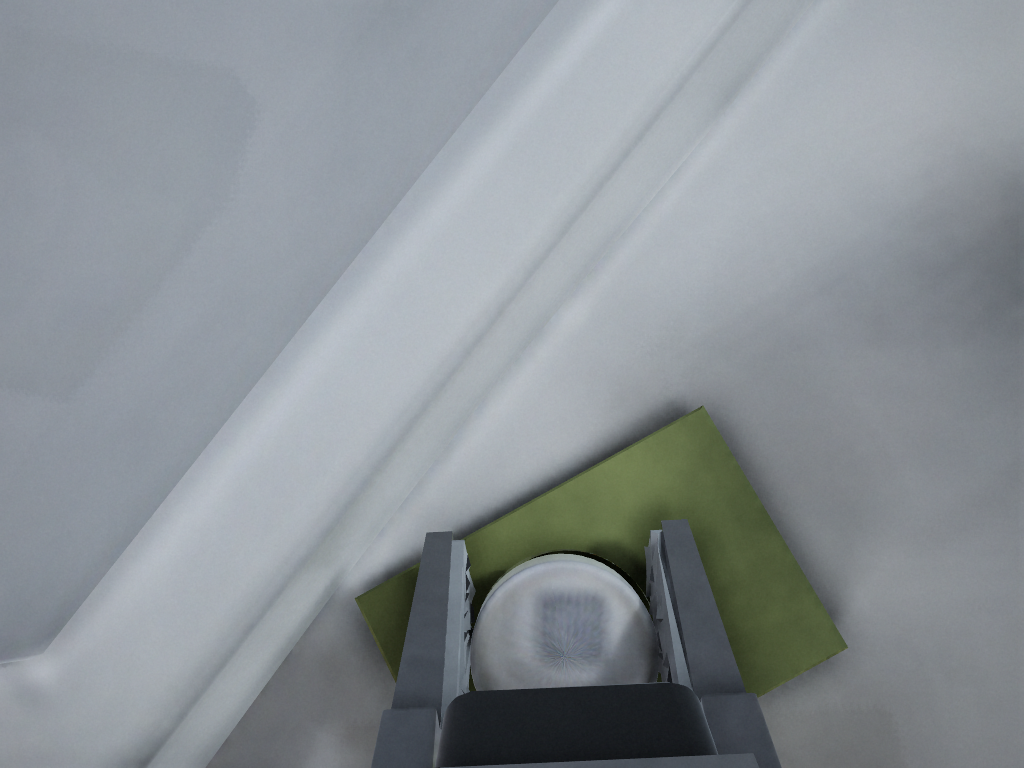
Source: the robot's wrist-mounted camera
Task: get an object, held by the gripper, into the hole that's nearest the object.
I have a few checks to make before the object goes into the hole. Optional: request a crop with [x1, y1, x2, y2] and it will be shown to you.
[390, 368, 790, 768]
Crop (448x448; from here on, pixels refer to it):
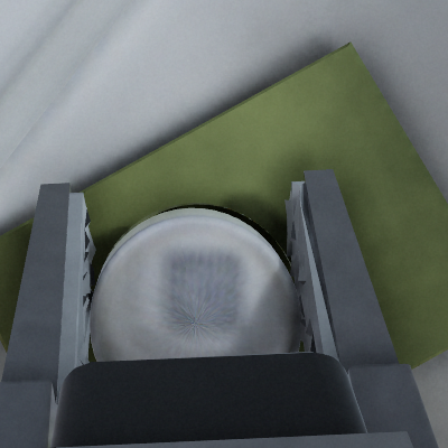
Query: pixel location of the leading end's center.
x=193, y=308
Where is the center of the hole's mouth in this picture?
x=197, y=307
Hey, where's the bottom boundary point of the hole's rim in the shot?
x=198, y=416
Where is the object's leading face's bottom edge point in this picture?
x=194, y=411
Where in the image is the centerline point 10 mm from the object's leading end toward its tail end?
x=194, y=319
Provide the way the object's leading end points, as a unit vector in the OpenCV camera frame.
[0.03, 0.11, 0.99]
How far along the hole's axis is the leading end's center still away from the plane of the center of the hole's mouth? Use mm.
Can't tell exactly when looking along the axis: probably 0 to 15 mm. A side view would settle it.
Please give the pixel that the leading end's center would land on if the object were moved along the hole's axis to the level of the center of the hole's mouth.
x=196, y=305
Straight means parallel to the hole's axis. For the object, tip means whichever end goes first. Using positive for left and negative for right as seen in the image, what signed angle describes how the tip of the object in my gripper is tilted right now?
4°
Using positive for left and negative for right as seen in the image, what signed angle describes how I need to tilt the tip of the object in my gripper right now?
-4°
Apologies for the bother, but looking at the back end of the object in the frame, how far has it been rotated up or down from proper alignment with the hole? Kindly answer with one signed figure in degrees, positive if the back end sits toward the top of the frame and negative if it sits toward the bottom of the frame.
-5°
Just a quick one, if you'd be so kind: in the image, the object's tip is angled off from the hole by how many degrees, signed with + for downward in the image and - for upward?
-5°
